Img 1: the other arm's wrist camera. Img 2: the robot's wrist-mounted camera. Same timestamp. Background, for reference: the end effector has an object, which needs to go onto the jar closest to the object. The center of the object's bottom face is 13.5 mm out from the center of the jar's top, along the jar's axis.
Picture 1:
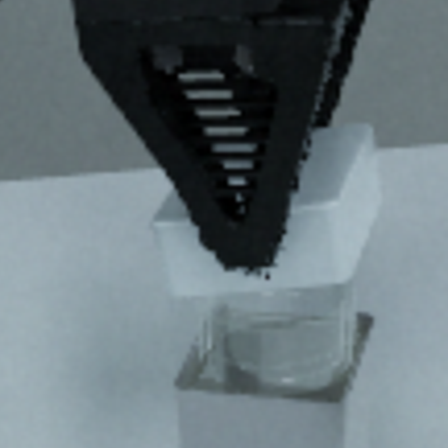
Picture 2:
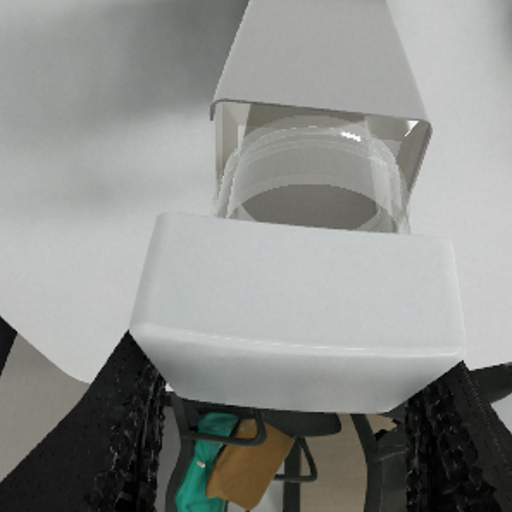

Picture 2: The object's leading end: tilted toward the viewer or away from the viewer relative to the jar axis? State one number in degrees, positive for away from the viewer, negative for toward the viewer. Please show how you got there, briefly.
Leading end at (295, 291)
20 mm back along its center line: (291, 370)
If it were straight, that would be at (293, 366)
The difference has a component of 5.8 px away from the viewer
At about 1.81 px/mm, that's 5.8 / 1.81 = 3.2 mm
Its rear end leans asin(3.2 / 20) = 9° that way, so its leading end points toward the viewer
=> -9

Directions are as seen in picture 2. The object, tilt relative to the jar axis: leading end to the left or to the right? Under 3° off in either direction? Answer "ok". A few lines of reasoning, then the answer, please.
Leading end at (295, 291)
20 mm back along its center line: (291, 370)
If it were straight, that would be at (293, 366)
The difference has a component of 2.0 px to the left
At about 4.64 px/mm, that's 2.0 / 4.64 = 0.4 mm
Its rear end leans asin(0.4 / 20) = 1° that way, so its leading end points to the right
=> ok

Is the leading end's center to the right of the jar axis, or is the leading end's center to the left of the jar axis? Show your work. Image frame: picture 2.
Leading end at (295, 291), jar at (310, 248)
Gap along the axis ≈ 13.5 mm
Pushed straight on, it lands at (297, 248)
Its miss has a component of 13.5 px to the left
Scale that way ≈ 3.87 px/mm
Offset = 13.5 / 3.87 = 3.5 mm
=> left

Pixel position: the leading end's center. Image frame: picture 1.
(276, 247)

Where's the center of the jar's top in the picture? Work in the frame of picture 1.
(275, 292)

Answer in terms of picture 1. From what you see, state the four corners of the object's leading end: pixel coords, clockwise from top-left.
(213, 216), (383, 197), (349, 283), (165, 299)

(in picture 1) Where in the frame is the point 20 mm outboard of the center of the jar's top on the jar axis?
(274, 232)

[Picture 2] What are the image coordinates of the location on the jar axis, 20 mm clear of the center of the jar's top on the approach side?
(310, 314)

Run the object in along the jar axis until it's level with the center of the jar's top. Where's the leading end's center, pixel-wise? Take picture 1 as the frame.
(277, 287)
